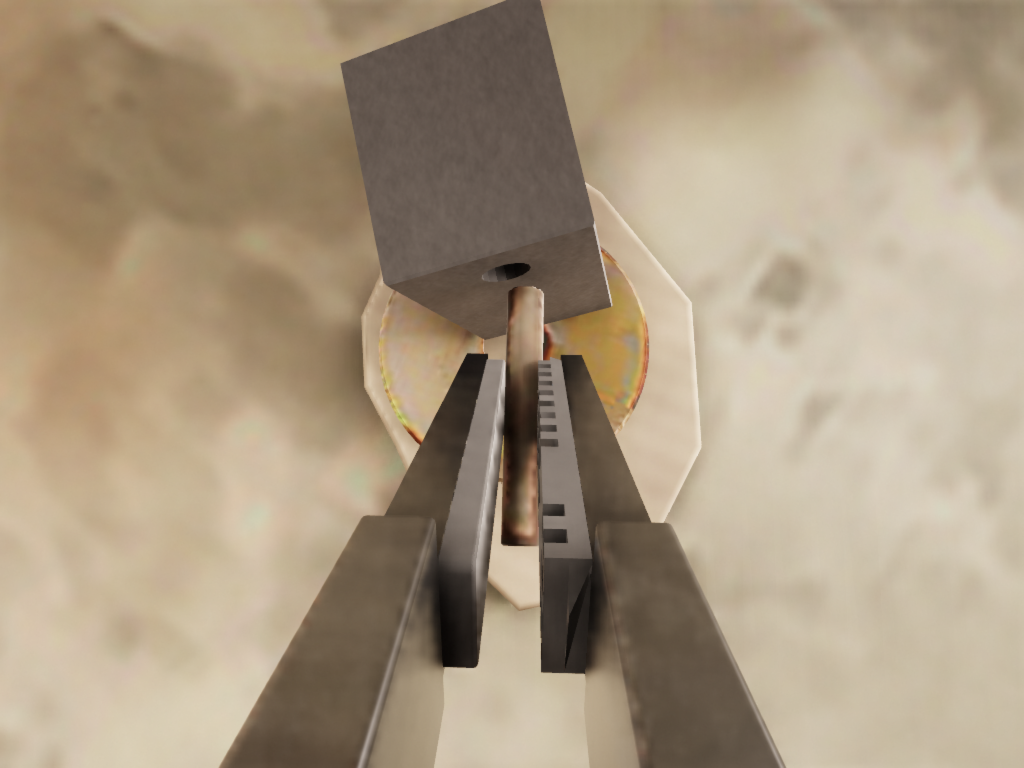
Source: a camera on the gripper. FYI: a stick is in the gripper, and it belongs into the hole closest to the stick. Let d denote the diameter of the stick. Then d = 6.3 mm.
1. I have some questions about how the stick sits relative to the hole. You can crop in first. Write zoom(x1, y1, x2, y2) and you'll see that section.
zoom(410, 230, 670, 490)
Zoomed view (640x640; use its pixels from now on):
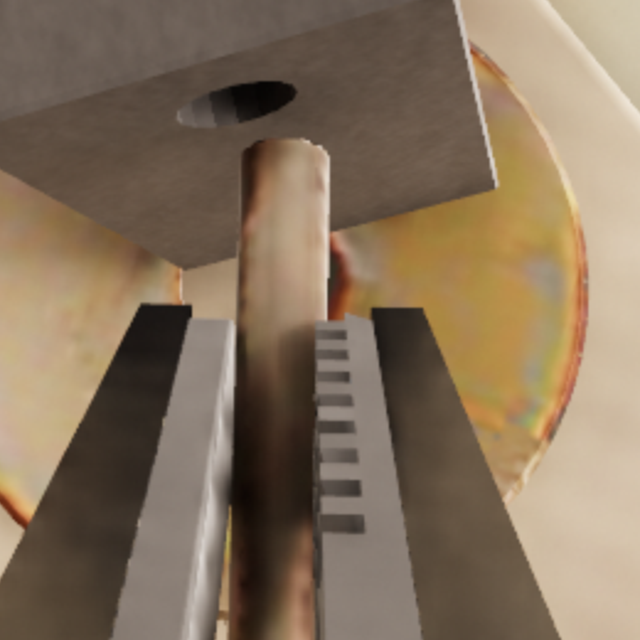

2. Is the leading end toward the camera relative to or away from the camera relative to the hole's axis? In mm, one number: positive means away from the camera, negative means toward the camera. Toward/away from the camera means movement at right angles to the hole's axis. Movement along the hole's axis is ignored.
3

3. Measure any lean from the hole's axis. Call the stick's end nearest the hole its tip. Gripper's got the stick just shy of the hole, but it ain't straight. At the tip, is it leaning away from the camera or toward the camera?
Away

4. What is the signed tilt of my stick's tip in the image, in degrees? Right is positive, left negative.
13°

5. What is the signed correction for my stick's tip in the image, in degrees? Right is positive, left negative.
-13°

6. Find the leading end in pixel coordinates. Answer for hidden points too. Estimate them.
(284, 153)

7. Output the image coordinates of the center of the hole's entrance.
(236, 105)

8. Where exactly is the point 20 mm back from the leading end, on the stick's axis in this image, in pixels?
(279, 424)

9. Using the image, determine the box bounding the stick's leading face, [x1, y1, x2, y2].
[240, 135, 328, 171]

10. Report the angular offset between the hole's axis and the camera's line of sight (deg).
73

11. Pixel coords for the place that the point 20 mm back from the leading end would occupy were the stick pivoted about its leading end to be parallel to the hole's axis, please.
(345, 423)

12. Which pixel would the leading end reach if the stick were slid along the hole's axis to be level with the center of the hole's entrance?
(274, 109)
